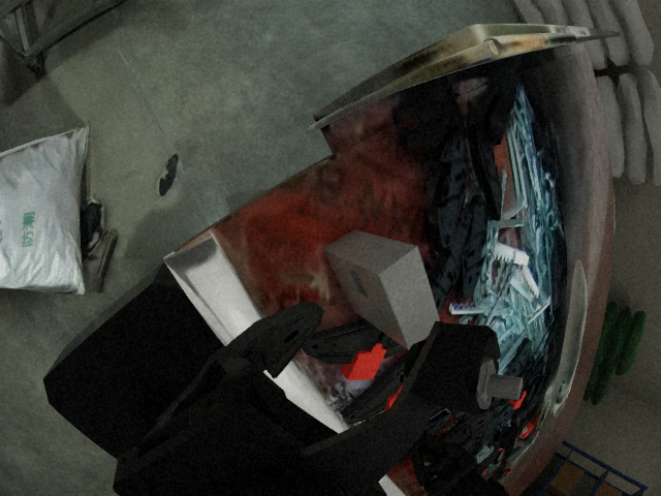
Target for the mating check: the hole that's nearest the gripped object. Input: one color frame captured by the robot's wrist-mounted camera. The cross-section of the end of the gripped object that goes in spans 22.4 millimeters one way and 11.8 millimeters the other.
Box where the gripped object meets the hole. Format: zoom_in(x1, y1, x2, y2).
zoom_in(220, 230, 390, 400)
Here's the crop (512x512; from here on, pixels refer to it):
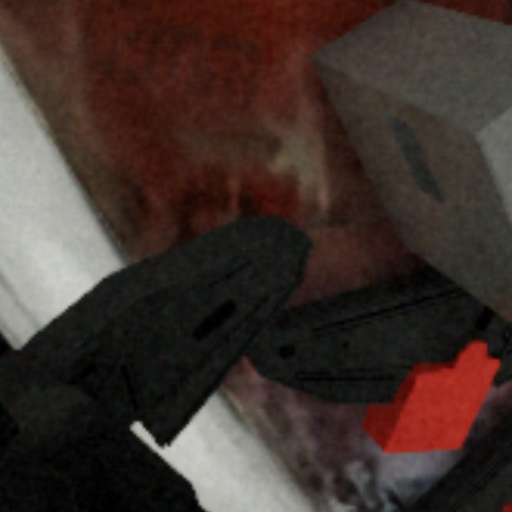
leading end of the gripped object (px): (297, 229)
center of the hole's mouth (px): (414, 157)
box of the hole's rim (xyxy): [383, 111, 445, 204]
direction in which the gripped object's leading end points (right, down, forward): [0.71, -0.57, 0.42]
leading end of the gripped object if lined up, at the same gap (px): (304, 233)
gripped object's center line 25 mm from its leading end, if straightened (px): (207, 289)
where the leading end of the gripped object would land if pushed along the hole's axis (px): (405, 155)
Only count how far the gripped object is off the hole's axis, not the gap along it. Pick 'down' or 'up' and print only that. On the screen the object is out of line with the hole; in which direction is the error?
up
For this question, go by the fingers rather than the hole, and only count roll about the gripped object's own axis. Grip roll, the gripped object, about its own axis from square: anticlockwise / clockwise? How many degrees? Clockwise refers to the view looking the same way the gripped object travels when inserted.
20.7° clockwise
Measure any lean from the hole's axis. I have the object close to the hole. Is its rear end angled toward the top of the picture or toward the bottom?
Bottom
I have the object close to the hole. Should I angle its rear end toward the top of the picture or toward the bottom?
Top
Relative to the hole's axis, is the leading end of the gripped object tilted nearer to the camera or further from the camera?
further
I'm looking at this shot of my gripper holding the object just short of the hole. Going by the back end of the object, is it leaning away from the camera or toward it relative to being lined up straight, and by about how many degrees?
Toward the camera, 7.8°
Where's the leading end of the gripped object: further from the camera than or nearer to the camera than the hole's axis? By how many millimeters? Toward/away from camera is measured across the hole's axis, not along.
Unclear from this view: somewhere between 2 mm further and 13 mm further. I'd look again from closer, or from another side.
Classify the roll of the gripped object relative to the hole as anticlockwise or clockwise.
clockwise
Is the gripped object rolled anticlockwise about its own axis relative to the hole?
no
